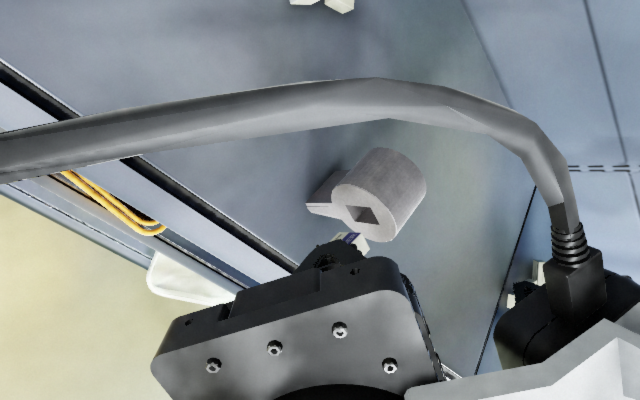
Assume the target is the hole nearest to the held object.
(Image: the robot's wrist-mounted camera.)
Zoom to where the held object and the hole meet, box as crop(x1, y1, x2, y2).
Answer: crop(330, 180, 430, 280)
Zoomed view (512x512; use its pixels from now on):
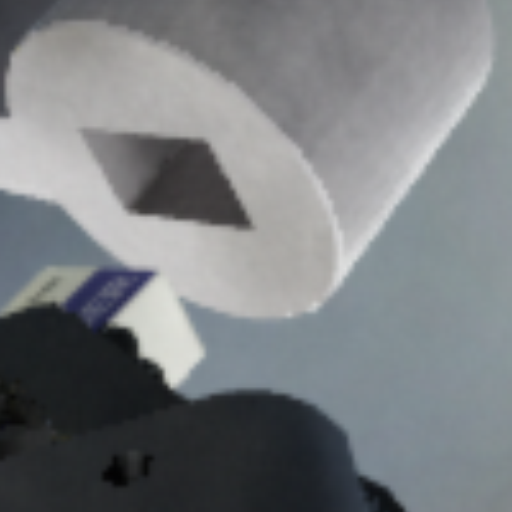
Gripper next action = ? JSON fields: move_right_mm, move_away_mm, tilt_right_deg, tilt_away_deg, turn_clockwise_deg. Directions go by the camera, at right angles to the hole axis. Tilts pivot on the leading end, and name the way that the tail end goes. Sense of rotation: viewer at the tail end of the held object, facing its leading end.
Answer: {"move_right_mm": -5.4, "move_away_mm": 8.1, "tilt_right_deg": 5, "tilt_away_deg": 6, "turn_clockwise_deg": 6}
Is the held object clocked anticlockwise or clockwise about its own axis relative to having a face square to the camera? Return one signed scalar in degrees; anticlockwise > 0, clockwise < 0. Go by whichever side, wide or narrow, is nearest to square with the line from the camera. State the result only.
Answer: -31
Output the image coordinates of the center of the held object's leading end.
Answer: (125, 308)
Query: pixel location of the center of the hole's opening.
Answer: (164, 178)
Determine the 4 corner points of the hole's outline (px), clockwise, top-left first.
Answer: (77, 127), (207, 140), (255, 230), (125, 212)
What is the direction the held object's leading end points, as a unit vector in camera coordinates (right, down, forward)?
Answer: [0.63, -0.54, 0.55]
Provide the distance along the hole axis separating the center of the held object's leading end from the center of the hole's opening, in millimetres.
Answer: 19.8 mm
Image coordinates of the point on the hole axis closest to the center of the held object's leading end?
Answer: (62, 302)
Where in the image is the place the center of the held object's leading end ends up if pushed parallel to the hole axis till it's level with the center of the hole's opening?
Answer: (228, 179)
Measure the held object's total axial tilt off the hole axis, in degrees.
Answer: 8 deg
